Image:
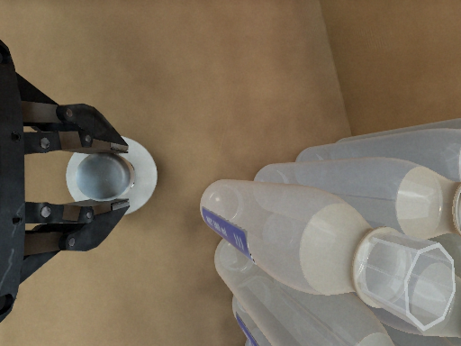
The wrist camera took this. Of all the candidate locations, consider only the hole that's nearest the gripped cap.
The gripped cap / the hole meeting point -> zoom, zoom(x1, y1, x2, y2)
zoom(70, 100, 170, 200)
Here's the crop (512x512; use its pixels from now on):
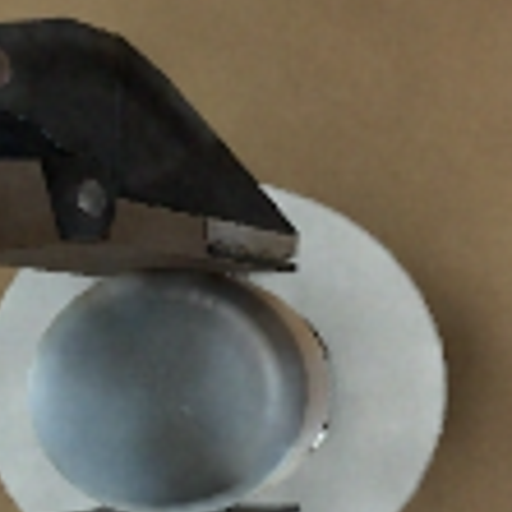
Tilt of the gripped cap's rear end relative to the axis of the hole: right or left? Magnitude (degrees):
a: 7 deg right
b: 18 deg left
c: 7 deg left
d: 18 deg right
c
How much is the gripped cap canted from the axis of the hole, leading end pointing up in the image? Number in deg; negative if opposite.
0
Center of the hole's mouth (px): [227, 389]
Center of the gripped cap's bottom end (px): [204, 390]
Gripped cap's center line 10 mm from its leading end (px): [184, 391]
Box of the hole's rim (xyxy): [111, 288, 335, 489]
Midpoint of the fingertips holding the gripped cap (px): [194, 391]
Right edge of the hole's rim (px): [336, 388]
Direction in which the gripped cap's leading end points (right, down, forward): [-0.25, 0.00, 0.97]
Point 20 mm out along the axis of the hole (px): [211, 390]
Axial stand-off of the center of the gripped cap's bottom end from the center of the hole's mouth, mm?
Unclear from nearly end-on: roughly 20 to 43 mm. A look from the side would settle it.
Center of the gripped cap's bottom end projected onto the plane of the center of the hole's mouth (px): [232, 387]
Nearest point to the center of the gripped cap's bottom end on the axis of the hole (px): [197, 392]
